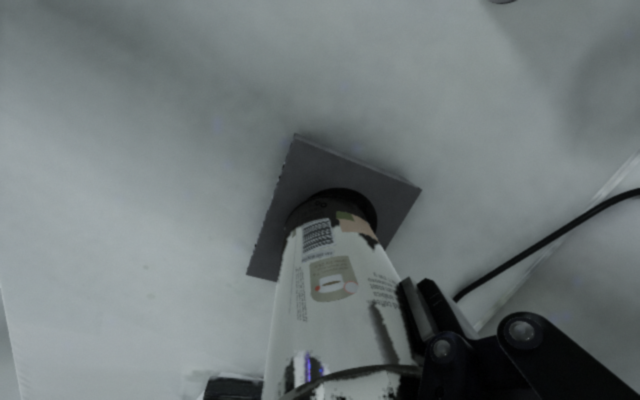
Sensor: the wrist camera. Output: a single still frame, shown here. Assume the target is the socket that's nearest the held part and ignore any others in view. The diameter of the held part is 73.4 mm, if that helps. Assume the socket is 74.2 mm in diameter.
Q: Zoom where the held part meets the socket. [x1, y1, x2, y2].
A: [170, 90, 480, 400]
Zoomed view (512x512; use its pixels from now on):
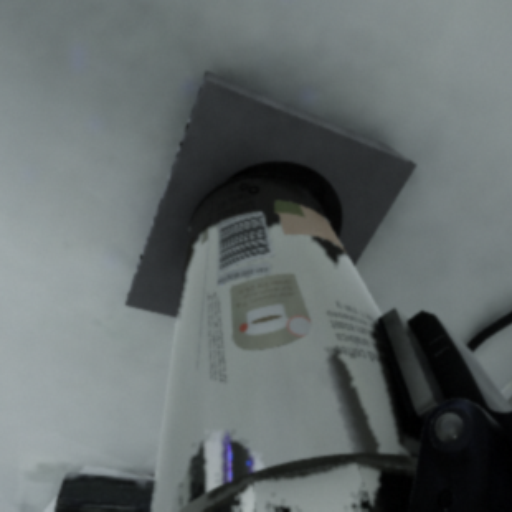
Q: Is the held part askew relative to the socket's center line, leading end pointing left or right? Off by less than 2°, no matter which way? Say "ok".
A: ok
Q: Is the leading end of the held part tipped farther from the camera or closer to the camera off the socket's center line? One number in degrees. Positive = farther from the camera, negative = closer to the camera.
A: 0
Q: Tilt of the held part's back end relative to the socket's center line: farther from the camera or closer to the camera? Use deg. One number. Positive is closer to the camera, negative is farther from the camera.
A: 0
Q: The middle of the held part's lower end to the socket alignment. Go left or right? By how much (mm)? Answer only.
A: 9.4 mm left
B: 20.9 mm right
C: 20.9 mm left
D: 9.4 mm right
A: D
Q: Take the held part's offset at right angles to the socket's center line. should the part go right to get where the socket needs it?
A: yes
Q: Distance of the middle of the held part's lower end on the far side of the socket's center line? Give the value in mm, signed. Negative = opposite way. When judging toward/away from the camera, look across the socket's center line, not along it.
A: 2.8
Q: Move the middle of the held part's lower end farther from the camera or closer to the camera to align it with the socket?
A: closer
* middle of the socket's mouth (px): (273, 227)
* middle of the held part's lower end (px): (257, 237)
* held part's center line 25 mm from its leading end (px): (263, 267)
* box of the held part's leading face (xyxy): [187, 173, 326, 292]
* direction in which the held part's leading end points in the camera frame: [-0.08, -0.40, 0.91]
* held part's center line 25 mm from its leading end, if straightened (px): (264, 267)
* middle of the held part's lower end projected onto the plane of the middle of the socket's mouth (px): (257, 236)
